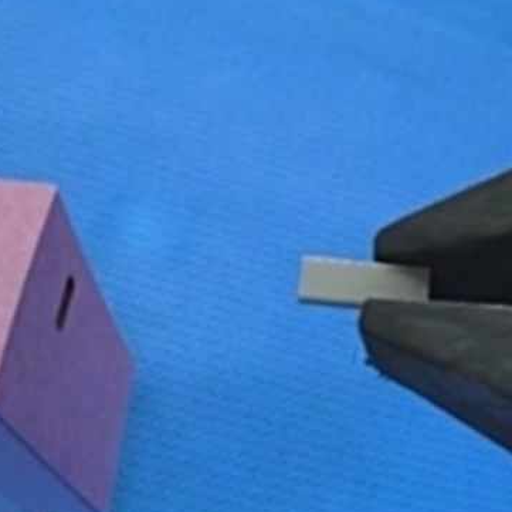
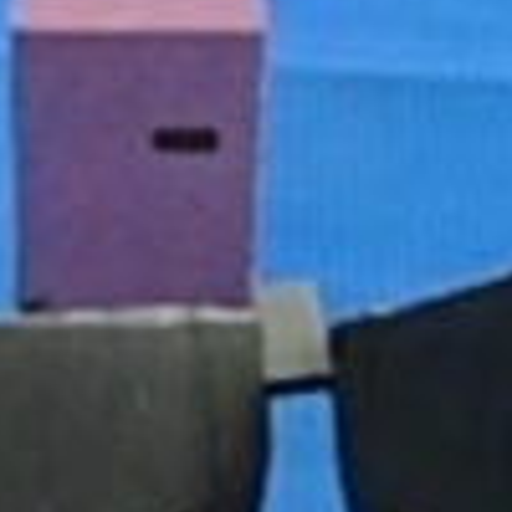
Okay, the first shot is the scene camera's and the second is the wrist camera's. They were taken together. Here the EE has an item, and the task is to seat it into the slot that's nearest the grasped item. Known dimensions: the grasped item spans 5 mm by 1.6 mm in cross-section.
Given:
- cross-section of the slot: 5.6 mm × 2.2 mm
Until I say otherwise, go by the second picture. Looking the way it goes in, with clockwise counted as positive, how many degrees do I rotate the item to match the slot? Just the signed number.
+8
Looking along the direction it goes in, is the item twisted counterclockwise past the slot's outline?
Yes.
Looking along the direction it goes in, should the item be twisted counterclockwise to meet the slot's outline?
No.
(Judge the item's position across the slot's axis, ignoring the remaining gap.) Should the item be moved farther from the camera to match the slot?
No
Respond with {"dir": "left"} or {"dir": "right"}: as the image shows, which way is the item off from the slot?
{"dir": "right"}
